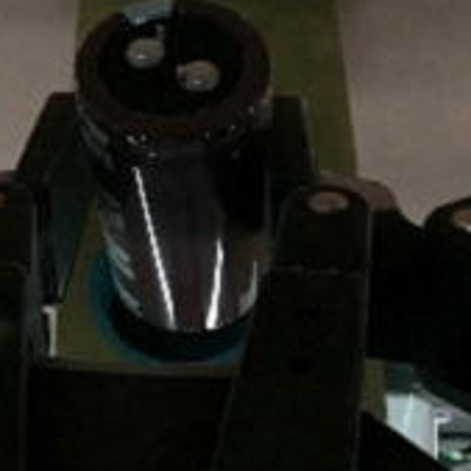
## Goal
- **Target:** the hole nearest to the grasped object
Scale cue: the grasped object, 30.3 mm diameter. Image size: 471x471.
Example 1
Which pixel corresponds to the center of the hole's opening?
(182, 285)
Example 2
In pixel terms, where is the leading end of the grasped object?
(190, 268)
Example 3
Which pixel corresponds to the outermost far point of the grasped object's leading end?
(182, 207)
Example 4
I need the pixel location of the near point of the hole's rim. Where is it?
(192, 363)
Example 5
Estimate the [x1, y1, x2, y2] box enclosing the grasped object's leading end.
[114, 207, 268, 334]
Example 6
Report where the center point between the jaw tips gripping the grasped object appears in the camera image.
(186, 148)
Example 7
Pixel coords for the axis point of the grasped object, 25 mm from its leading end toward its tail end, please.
(183, 196)
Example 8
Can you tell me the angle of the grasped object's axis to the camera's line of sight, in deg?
31 degrees
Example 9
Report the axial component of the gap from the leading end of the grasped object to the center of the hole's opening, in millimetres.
3 mm
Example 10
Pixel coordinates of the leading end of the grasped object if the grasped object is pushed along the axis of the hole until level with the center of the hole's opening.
(191, 273)
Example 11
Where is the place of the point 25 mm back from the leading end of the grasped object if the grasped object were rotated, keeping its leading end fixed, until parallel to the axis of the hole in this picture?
(185, 221)
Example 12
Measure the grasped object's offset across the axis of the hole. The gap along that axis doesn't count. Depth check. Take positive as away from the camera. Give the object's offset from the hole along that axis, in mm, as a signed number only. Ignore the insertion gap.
+3
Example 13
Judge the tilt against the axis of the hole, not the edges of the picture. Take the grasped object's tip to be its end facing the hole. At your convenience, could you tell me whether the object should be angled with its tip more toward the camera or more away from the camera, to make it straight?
Away
